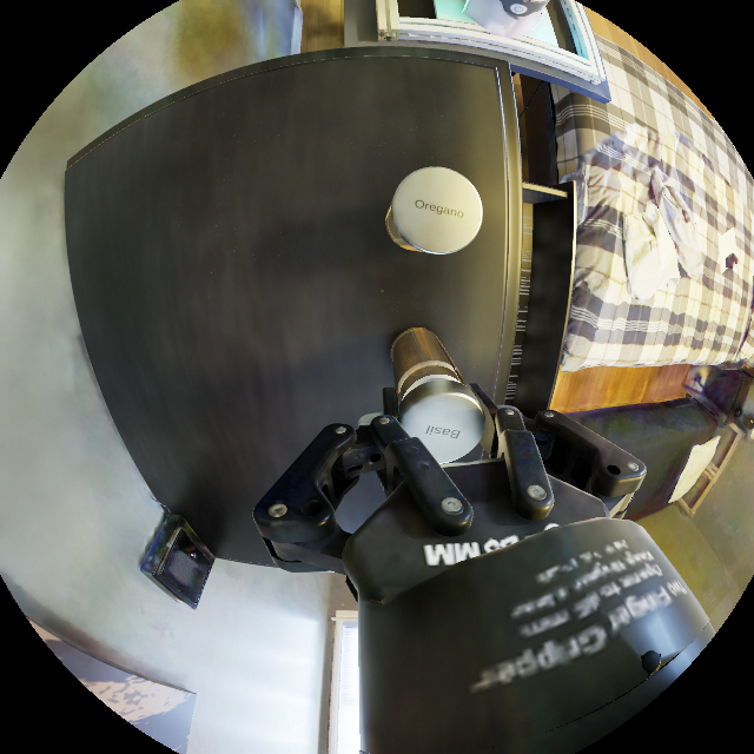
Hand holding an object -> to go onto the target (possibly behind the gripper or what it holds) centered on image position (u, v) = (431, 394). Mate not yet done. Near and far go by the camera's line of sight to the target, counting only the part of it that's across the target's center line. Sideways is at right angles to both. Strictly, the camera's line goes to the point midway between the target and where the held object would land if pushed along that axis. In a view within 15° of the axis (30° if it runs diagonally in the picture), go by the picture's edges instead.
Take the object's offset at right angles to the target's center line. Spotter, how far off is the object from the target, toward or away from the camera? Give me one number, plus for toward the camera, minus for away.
+4 mm
